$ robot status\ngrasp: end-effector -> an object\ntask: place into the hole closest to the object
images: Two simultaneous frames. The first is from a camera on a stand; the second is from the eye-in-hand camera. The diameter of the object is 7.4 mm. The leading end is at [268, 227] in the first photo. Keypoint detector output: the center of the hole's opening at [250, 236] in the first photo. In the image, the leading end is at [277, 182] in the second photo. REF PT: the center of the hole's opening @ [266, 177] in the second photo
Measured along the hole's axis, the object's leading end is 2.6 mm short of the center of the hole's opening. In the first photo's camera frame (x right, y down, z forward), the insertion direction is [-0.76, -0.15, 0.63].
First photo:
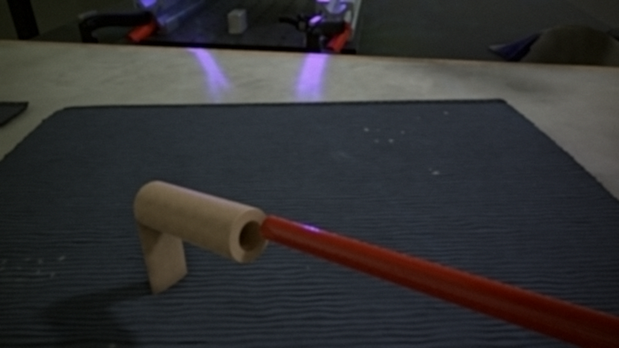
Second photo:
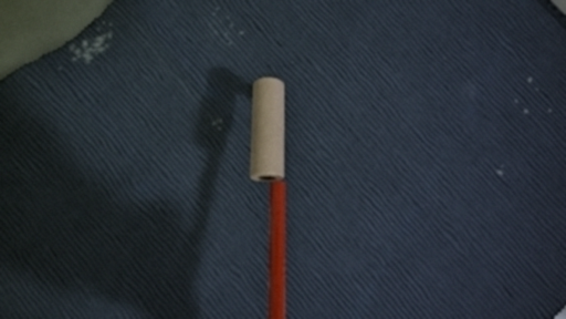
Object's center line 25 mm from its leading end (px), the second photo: [277, 235]
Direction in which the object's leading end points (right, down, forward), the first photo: [-0.77, -0.16, 0.62]

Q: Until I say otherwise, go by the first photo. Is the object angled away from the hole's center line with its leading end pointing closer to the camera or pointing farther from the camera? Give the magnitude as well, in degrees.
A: 0°

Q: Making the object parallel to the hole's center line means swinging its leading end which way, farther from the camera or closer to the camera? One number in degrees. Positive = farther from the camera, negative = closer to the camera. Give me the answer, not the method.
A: 0
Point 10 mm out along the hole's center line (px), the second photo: [266, 198]

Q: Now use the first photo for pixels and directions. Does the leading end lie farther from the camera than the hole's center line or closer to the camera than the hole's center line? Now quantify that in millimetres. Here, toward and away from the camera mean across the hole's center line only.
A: 3.5 mm farther

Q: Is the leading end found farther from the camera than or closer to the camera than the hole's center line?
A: Farther
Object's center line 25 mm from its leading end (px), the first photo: [336, 249]
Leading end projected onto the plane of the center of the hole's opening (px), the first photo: [262, 225]
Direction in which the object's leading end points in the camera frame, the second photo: [0.00, -0.96, 0.27]
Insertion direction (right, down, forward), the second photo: [0.01, -0.96, 0.28]
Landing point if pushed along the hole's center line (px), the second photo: [277, 177]
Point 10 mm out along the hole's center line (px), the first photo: [275, 244]

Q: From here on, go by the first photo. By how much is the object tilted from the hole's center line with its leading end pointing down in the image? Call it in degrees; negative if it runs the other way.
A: 0
